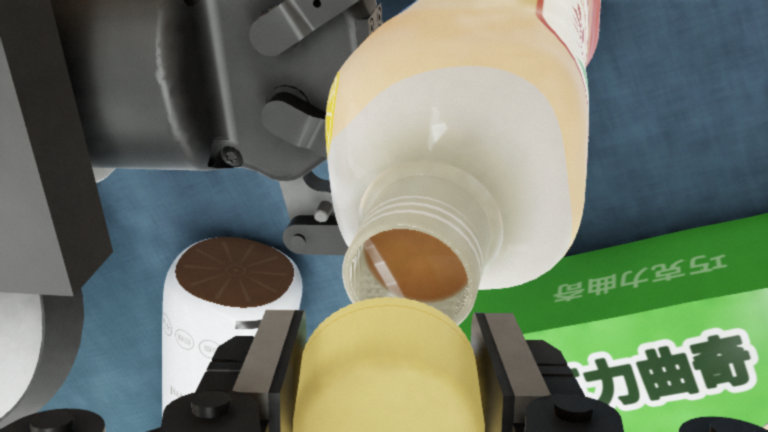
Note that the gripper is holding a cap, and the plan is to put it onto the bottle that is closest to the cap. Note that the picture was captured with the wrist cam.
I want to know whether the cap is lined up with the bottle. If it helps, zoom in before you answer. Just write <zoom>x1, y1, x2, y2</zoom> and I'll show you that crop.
<zoom>210, 112, 530, 432</zoom>
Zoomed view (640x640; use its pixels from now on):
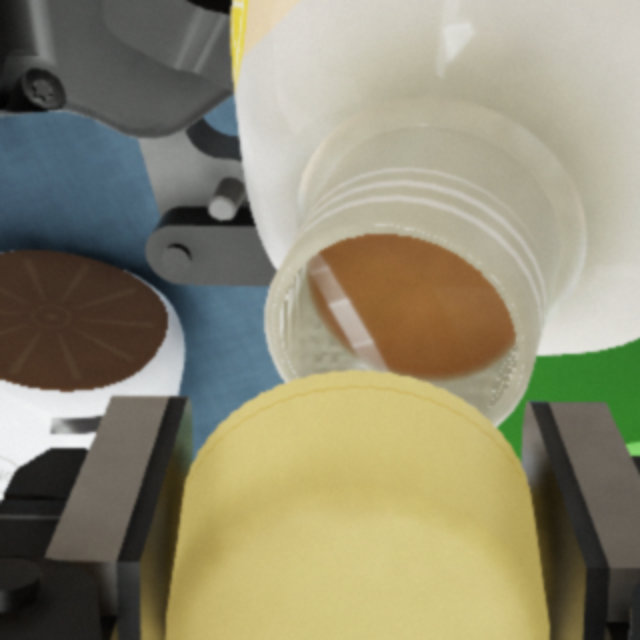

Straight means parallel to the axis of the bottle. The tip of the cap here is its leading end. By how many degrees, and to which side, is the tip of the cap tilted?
11° to the left

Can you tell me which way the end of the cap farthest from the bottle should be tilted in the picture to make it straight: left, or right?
Left

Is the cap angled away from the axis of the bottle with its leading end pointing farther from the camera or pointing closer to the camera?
Farther

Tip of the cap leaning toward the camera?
No

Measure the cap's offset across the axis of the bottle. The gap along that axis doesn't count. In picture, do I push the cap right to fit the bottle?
No

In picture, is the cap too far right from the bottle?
Yes

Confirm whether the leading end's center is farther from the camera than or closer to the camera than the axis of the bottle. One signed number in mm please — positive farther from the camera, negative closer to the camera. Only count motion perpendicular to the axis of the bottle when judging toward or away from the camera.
7
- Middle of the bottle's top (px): (396, 340)
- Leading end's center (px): (356, 520)
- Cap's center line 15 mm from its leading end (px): (357, 631)
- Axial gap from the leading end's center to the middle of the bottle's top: 17 mm
